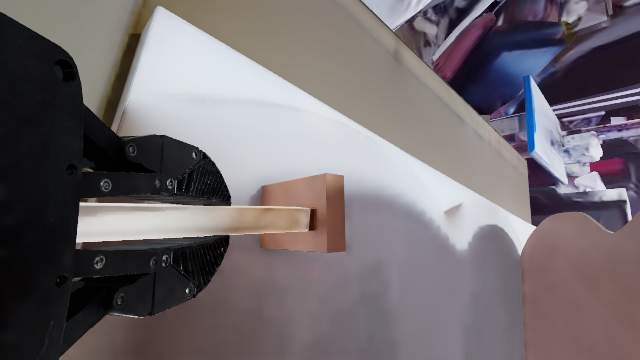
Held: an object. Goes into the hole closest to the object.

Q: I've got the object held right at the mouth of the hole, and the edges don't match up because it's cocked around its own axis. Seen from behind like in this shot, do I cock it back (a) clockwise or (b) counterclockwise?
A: b
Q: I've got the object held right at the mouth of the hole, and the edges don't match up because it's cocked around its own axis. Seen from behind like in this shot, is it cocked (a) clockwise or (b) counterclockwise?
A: a
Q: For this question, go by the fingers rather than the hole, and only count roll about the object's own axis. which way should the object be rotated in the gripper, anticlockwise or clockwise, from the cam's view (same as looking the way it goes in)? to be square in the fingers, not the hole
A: anticlockwise
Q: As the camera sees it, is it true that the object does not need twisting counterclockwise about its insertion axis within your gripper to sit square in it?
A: No
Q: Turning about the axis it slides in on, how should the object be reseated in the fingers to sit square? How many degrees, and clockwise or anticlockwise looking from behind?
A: 6 degrees anticlockwise
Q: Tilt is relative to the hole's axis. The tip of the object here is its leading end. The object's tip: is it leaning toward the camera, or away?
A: toward
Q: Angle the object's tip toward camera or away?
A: away
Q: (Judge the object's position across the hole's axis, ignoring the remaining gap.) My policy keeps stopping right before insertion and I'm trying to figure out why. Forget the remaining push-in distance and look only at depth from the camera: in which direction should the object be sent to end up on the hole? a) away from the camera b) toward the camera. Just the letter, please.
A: b
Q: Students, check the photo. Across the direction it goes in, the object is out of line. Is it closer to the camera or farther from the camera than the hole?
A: Farther
